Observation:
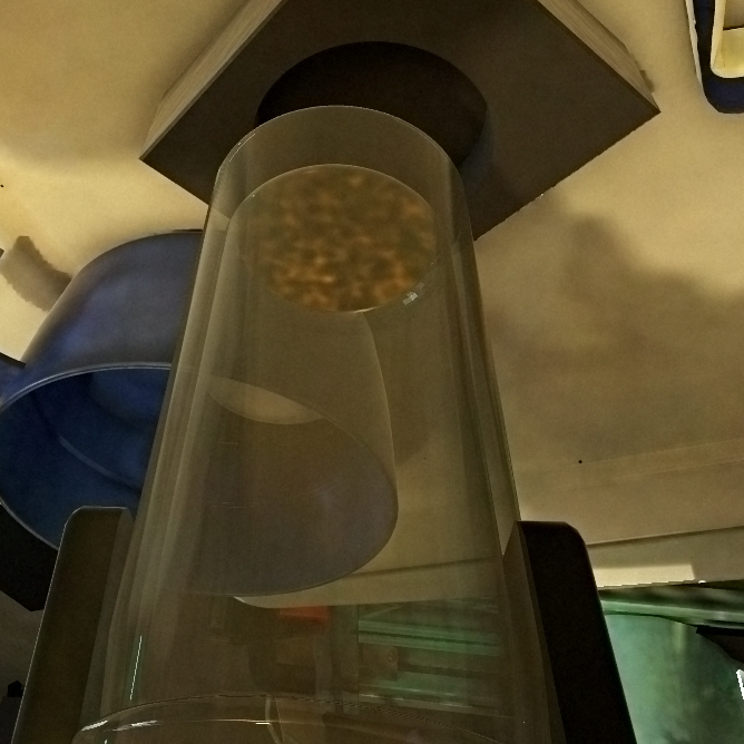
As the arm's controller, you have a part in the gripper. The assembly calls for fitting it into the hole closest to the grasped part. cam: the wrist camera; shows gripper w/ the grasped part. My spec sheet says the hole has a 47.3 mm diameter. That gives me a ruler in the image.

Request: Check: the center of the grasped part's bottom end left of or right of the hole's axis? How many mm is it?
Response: 6.1 mm left
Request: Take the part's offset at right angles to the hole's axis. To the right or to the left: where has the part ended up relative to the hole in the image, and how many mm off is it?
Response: To the left, 6.1 mm
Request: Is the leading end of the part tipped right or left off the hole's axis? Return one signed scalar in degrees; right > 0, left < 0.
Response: 0
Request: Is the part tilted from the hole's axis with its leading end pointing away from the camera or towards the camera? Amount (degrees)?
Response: 0°
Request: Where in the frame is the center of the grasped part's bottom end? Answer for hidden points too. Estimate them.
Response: [336, 204]
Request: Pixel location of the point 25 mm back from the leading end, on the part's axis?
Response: [333, 307]
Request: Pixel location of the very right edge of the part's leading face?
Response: [462, 207]
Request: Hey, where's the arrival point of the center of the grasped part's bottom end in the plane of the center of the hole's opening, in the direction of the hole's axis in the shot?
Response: [339, 149]
